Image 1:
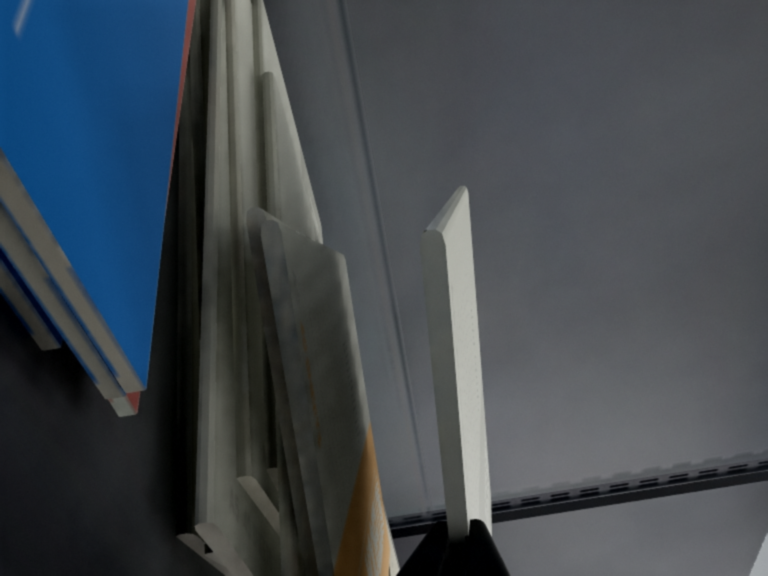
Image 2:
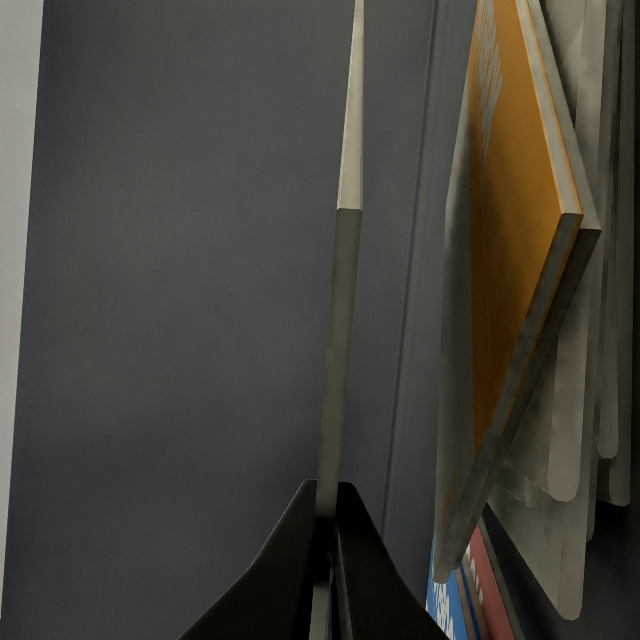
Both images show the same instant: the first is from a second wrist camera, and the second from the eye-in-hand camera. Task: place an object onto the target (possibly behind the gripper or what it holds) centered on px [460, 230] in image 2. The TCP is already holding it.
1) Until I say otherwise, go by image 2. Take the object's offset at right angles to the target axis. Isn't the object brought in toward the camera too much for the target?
Yes
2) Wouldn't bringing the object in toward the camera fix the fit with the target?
No
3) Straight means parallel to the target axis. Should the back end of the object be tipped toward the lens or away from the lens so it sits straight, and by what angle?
Away from the lens, 7.7°
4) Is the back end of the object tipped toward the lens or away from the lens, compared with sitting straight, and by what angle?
Toward the lens, 7.7°
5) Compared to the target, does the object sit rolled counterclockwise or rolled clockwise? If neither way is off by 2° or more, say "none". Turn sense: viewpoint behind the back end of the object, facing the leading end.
Counterclockwise
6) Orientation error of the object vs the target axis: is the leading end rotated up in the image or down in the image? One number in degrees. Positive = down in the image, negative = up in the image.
-0.7
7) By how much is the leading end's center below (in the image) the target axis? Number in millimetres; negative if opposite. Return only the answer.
13.0
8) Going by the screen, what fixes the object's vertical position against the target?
Bring it higher
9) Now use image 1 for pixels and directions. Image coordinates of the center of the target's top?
x=352, y=418
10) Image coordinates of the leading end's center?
x=466, y=423
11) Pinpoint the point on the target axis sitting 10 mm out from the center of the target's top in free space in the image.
x=381, y=413
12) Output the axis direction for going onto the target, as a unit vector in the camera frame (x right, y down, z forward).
[-0.99, 0.16, 0.02]
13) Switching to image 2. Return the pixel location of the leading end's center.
x=346, y=261
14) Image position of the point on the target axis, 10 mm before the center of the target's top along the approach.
x=431, y=228
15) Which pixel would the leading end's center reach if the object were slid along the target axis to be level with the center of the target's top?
x=461, y=270
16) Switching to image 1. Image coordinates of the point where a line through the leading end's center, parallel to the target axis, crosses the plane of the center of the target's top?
x=348, y=442
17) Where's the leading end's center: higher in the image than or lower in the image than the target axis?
Lower
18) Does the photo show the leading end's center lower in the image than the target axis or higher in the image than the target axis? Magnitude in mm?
Lower, 7.4 mm
